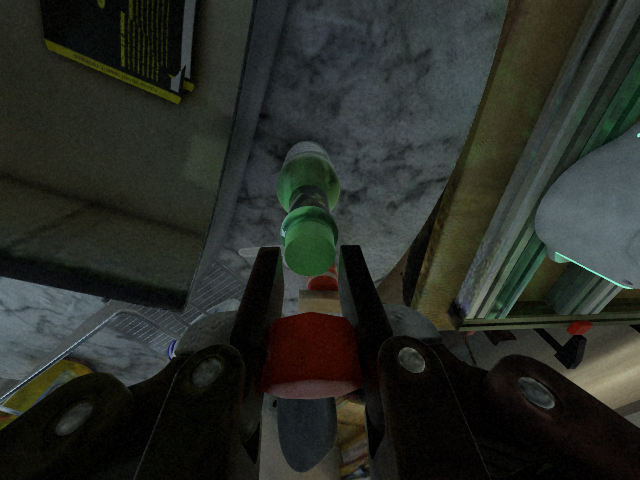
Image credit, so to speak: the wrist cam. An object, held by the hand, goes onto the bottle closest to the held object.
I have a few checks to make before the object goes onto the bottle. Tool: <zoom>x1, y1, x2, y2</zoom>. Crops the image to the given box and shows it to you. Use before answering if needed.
<zoom>180, 180, 450, 450</zoom>
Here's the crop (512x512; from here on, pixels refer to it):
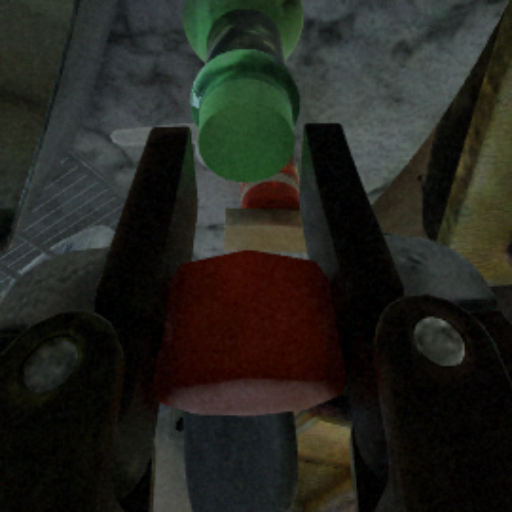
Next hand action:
Tilt the object's back end 15.1° toward the viewer, pivoting on its leading end. Move the object 1.6 mm away from the viewer. Then push it straight on.
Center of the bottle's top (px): [246, 145]
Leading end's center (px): [249, 288]
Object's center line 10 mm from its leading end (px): [250, 367]
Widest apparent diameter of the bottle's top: 98 px
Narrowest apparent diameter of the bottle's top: 80 px
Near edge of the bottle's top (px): [245, 102]
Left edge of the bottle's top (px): [196, 147]
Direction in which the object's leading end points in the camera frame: [-0.04, -0.72, 0.69]
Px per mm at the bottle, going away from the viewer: 3.6
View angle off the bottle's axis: 35.6°
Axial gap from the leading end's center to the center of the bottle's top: 37.8 mm
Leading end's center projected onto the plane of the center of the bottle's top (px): [245, 139]
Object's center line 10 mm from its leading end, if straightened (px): [251, 359]
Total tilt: 15.1°
